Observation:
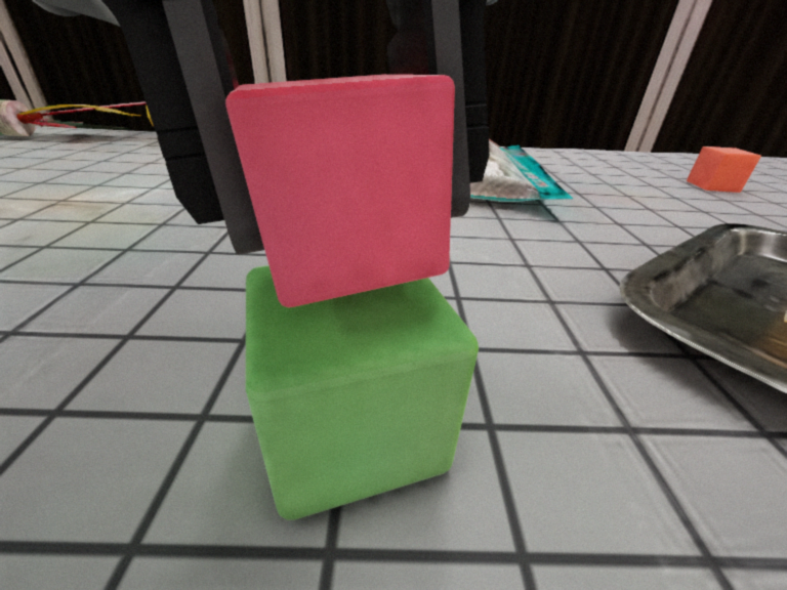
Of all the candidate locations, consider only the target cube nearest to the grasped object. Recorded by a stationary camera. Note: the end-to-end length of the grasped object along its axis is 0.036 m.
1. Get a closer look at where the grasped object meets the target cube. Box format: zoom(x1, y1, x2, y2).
zoom(130, 0, 610, 480)
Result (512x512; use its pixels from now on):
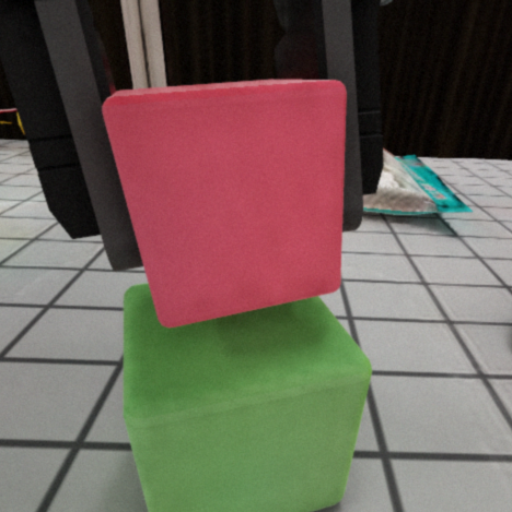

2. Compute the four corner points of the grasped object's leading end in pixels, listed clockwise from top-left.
[152, 257], [284, 234], [343, 293], [161, 333]

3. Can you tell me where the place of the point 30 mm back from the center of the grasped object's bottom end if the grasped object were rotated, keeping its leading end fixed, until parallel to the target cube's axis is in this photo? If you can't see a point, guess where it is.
[233, 126]

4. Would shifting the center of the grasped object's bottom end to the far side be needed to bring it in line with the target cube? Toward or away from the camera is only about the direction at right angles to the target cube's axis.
no

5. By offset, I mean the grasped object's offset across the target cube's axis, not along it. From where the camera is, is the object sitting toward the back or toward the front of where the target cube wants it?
back

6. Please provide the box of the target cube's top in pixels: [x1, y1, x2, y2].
[125, 263, 374, 411]

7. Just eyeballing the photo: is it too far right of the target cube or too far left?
It's too far right.

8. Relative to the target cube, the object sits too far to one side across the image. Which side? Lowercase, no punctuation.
right

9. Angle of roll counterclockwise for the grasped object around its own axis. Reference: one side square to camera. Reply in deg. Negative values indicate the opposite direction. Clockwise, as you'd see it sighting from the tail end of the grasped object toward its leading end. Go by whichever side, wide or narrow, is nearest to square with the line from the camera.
9

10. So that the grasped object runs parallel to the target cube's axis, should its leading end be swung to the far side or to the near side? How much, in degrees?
far side, 1 degree

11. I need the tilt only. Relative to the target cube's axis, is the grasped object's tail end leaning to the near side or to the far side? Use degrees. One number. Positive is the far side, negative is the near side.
1

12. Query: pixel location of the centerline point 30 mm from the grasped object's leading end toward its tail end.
[217, 125]

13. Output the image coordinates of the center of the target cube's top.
[234, 316]

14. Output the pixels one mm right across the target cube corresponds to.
4.3

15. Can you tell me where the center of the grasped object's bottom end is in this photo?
[236, 273]

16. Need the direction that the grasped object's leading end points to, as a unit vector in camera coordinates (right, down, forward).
[0.06, 0.84, 0.54]

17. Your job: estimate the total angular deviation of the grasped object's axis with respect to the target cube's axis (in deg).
6 degrees
